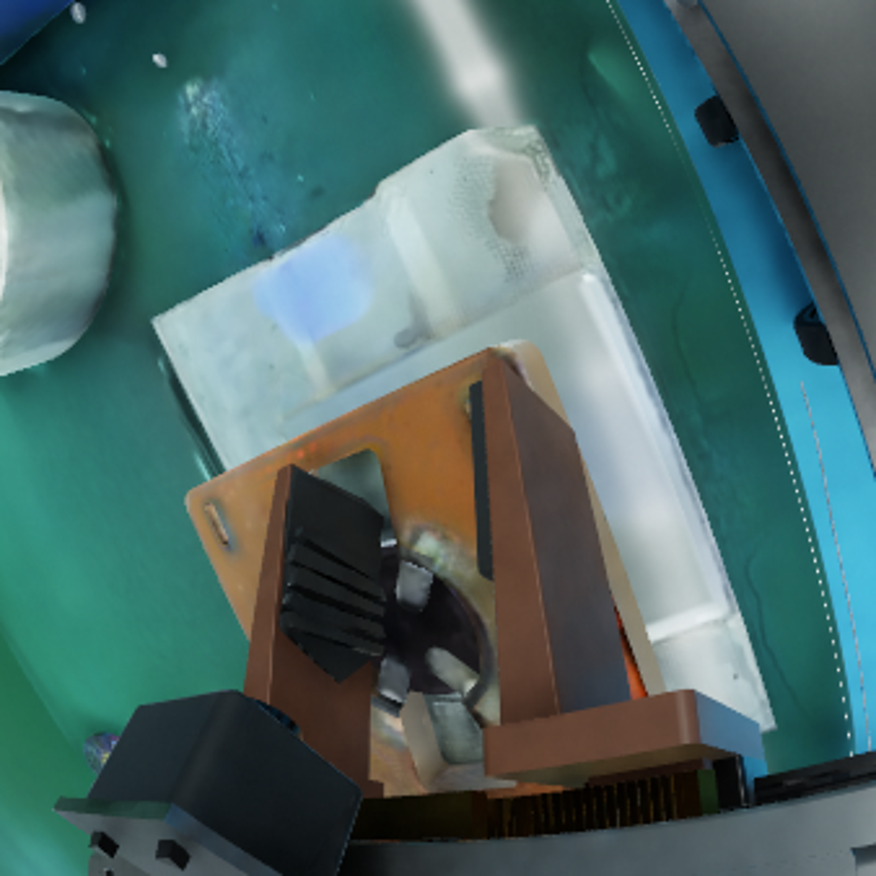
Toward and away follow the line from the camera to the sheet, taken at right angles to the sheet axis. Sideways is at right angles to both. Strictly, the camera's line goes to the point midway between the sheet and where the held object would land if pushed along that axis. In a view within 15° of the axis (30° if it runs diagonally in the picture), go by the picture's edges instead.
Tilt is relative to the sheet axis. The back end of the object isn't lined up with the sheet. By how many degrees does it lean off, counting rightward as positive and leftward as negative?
-13°

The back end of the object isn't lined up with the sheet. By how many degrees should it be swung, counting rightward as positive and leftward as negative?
+13°

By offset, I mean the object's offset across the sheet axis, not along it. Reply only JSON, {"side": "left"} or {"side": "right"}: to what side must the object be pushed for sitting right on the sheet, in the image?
{"side": "right"}
